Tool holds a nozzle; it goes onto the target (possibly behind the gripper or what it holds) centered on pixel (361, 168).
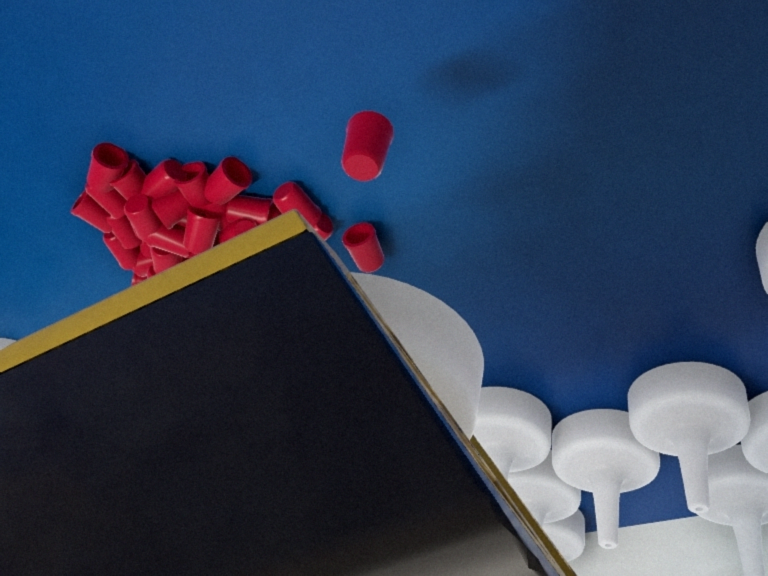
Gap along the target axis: 38.0 mm
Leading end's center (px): (369, 350)
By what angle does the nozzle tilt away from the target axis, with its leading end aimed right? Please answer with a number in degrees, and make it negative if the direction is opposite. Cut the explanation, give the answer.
2.6
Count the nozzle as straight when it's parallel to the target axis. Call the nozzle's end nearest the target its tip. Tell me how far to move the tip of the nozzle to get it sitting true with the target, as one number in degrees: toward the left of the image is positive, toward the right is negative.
2.6°
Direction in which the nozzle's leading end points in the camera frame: [0.19, -0.74, 0.65]
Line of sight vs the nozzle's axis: 53.8°
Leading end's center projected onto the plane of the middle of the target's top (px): (403, 174)
